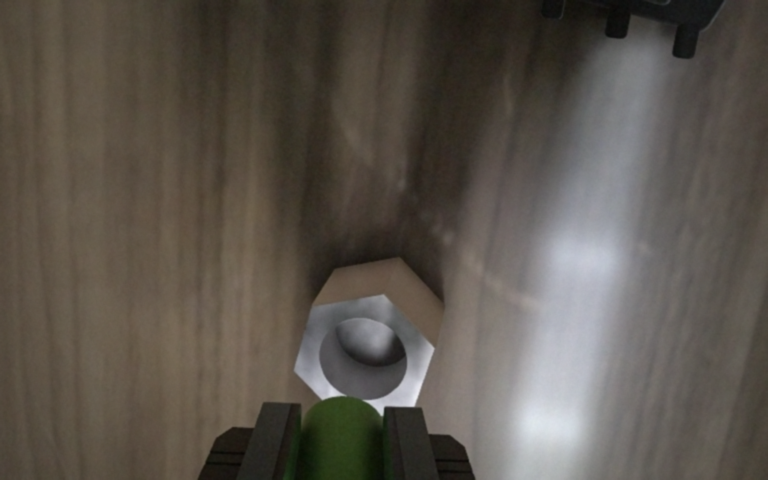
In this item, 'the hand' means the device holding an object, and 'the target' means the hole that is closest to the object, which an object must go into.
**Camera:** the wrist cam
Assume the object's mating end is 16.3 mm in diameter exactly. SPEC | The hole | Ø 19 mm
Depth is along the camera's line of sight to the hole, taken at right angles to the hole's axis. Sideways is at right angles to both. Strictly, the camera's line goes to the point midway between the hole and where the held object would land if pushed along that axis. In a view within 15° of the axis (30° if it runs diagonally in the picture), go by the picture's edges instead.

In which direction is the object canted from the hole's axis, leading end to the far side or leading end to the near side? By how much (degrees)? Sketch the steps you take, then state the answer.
Leading end at (343, 430)
10 mm back along its center line: (341, 464)
If it were straight, that would be at (332, 458)
The difference has a component of 3.4 px to the far side
At about 4.81 px/mm, that's 3.4 / 4.81 = 0.7 mm
Its tail end leans asin(0.7 / 10) = 4° that way, so its leading end points to the near side
Final answer: near side, 4°
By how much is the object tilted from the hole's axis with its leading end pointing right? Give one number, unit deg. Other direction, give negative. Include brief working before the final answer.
Leading end at (343, 430)
10 mm back along its center line: (341, 464)
If it were straight, that would be at (332, 458)
The difference has a component of 10.8 px right
At about 5.58 px/mm, that's 10.8 / 5.58 = 1.9 mm
Its tail end leans asin(1.9 / 10) = 11° that way, so its leading end points left
Final answer: -11
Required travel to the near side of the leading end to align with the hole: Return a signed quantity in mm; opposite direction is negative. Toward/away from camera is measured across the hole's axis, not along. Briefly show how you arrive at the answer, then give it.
Leading end at (343, 430), hole at (362, 359)
Gap along the axis ≈ 20.9 mm
Pushed straight in, it lands at (361, 381)
Its miss has a component of 21.0 px to the far side
Scale that way ≈ 4.22 px/mm
Offset = 21.0 / 4.22 = 5.0 mm
Final answer: 5.0
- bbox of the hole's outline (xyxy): [319, 318, 407, 400]
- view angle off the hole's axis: 27°
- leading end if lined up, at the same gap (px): (343, 405)
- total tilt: 12°
